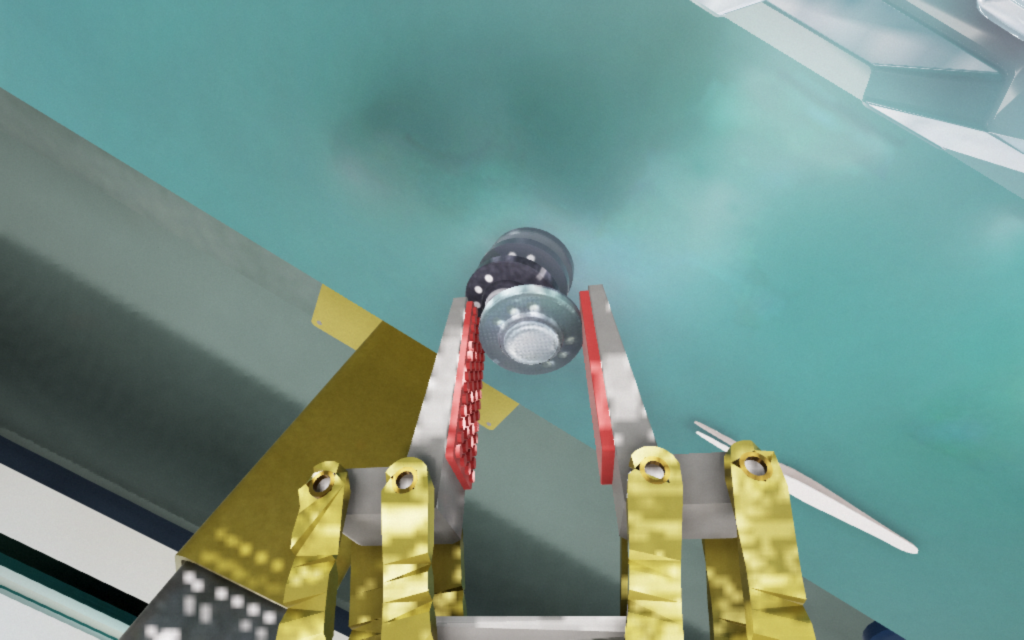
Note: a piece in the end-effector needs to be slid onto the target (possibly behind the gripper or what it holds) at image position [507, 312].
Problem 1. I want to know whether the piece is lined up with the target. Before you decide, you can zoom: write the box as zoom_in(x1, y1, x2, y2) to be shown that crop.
zoom_in(430, 230, 600, 400)
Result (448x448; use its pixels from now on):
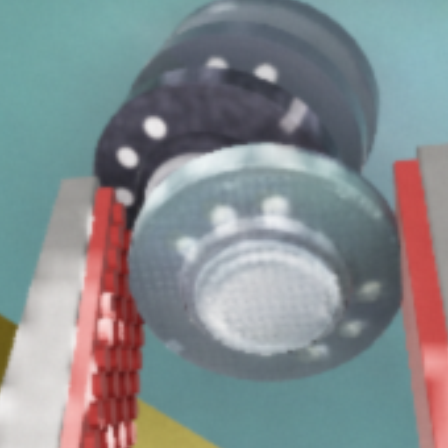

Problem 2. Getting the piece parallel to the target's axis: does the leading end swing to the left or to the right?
Right

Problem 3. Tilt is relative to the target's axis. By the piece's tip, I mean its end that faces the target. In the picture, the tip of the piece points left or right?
left

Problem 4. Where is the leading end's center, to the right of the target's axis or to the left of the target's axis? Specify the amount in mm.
Right, 9.8 mm
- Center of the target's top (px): [204, 216]
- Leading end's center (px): [266, 257]
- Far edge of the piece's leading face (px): [225, 352]
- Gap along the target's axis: 3.9 mm
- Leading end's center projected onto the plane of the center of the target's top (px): [272, 241]
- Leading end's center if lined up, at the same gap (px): [197, 233]
